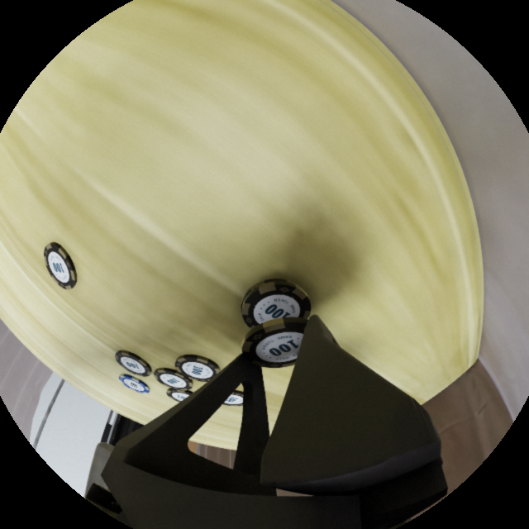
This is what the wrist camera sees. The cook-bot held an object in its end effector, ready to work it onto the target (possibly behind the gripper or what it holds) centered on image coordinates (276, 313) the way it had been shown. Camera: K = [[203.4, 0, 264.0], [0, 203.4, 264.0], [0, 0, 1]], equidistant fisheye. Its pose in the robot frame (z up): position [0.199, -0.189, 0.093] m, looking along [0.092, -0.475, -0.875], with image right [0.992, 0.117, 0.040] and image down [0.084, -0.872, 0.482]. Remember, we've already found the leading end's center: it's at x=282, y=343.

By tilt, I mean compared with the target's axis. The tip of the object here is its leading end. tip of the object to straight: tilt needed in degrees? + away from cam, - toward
+5°
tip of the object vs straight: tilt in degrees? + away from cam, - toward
-5°
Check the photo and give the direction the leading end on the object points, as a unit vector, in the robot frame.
[-0.06, 0.07, -1.00]
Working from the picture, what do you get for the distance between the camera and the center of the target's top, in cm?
11.8 cm
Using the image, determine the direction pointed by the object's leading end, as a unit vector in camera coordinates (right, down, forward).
[-0.09, -0.54, 0.83]
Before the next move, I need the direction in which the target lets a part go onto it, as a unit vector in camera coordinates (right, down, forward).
[-0.04, -0.48, 0.88]
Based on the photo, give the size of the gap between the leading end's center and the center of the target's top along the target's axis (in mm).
22
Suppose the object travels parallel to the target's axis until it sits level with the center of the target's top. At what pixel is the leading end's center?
x=278, y=313
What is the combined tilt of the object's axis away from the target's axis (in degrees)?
5
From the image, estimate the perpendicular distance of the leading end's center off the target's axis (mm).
1
